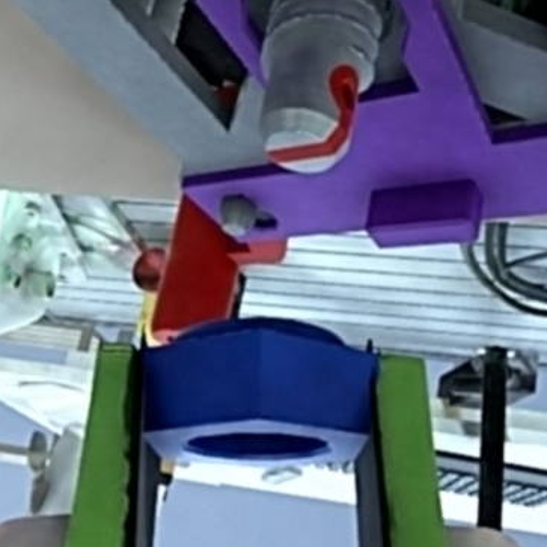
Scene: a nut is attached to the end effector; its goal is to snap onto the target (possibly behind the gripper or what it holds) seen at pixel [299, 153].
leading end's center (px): x=259, y=345
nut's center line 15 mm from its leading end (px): x=257, y=441
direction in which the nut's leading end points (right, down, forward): [0.00, -0.97, 0.25]
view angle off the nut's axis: 72°
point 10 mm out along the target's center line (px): x=289, y=204
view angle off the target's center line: 58°
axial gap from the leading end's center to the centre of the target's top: 36 mm
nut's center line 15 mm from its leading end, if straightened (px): x=240, y=439
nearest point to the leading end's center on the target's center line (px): x=260, y=352
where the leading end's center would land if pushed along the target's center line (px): x=299, y=141
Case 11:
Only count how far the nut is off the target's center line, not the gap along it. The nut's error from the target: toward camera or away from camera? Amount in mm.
Toward camera, 3 mm.
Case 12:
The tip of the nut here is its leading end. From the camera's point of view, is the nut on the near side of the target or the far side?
The near side.
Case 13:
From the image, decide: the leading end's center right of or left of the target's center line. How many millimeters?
0 mm
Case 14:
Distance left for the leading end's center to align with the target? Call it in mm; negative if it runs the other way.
0
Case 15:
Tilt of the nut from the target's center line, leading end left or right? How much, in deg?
left, 10°
